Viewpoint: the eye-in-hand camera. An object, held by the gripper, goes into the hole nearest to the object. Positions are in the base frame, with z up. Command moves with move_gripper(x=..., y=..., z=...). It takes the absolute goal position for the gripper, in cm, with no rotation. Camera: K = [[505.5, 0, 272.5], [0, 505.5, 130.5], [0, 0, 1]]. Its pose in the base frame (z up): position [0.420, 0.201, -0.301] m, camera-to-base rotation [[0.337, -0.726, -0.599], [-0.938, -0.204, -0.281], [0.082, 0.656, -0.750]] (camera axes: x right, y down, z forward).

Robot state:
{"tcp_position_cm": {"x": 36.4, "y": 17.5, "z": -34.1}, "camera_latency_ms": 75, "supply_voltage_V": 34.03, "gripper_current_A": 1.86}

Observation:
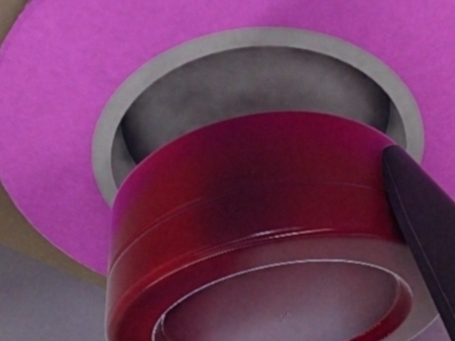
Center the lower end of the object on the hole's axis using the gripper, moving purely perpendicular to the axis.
move_gripper(x=36.6, y=17.6, z=-34.1)

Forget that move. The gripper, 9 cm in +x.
move_gripper(x=45.4, y=17.5, z=-34.1)
